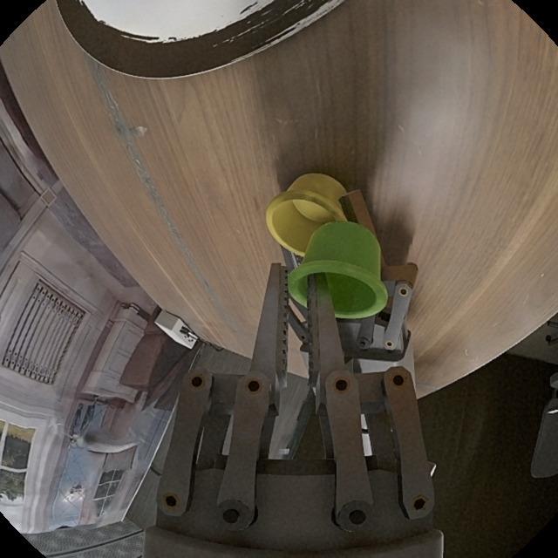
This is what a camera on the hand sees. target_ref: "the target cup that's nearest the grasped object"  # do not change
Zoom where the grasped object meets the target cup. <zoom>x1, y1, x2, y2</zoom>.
<zoom>200, 90, 500, 390</zoom>
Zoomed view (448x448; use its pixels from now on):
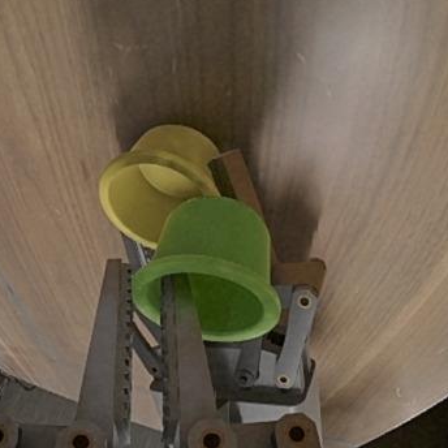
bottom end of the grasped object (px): (218, 229)
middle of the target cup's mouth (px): (157, 208)
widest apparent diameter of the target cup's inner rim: 108 px
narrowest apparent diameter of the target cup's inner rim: 74 px
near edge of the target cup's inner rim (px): (168, 168)
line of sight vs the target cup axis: 47°
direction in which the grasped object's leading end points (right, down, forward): [0.28, -0.83, 0.48]
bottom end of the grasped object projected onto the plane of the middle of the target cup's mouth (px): (222, 213)
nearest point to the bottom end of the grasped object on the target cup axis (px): (150, 223)
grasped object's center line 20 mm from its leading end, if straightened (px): (206, 270)
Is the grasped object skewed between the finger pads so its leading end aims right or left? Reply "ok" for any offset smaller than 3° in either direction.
right
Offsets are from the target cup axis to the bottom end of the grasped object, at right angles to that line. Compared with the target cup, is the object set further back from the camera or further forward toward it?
Further forward
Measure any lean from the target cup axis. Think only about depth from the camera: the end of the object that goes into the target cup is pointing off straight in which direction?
Toward the camera
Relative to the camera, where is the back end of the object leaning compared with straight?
Away from the camera
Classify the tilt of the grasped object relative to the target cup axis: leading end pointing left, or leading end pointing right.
left
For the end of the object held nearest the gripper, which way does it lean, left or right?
right
